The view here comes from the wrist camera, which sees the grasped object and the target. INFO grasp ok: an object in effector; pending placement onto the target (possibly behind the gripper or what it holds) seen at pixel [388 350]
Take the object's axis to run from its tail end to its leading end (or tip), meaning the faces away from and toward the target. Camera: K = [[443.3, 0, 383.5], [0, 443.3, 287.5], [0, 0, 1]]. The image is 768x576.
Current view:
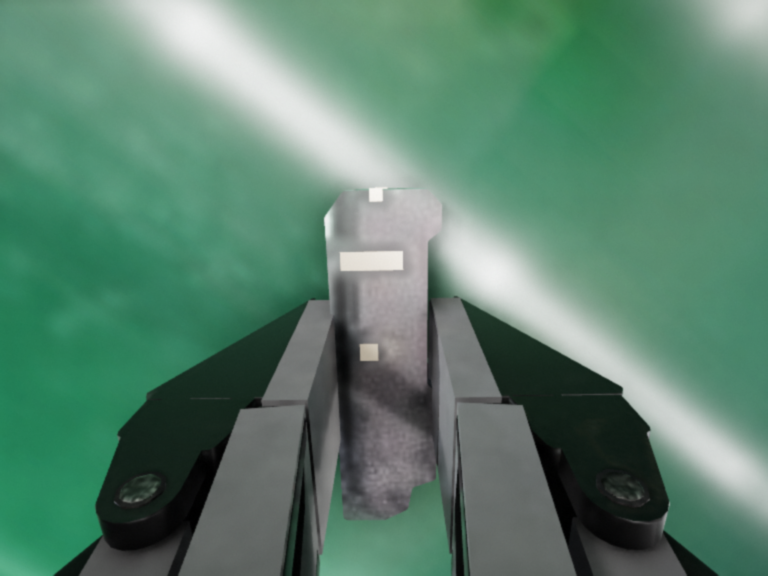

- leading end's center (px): (386, 364)
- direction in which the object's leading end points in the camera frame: [0.02, -0.26, 0.97]
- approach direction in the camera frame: [0.01, -0.25, 0.97]
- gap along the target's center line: 7.2 mm
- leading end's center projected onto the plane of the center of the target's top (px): (386, 350)
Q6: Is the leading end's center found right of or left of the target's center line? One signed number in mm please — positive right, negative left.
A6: -0.4
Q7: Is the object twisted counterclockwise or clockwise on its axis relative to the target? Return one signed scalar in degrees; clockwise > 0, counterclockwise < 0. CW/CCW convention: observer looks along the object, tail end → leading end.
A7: 0
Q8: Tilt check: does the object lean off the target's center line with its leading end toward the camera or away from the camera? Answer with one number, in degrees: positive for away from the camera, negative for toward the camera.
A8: 0
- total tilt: 1°
